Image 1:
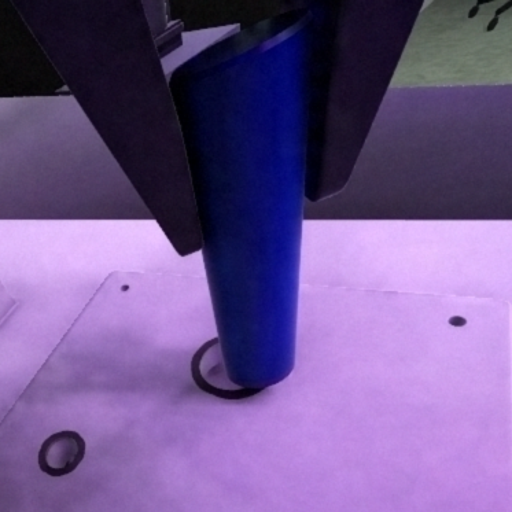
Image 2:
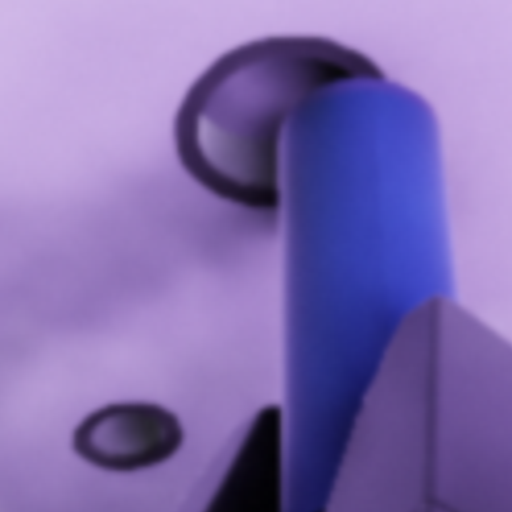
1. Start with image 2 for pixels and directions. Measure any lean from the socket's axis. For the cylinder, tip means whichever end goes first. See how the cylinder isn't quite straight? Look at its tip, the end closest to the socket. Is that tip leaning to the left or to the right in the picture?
Right
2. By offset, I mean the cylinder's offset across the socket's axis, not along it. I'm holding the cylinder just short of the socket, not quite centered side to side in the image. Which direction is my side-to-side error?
Rightward.
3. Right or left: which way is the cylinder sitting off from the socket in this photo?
right
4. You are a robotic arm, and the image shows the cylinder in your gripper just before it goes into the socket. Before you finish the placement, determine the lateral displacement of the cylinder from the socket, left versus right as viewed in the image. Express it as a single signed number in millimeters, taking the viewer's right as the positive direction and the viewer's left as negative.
+7 mm
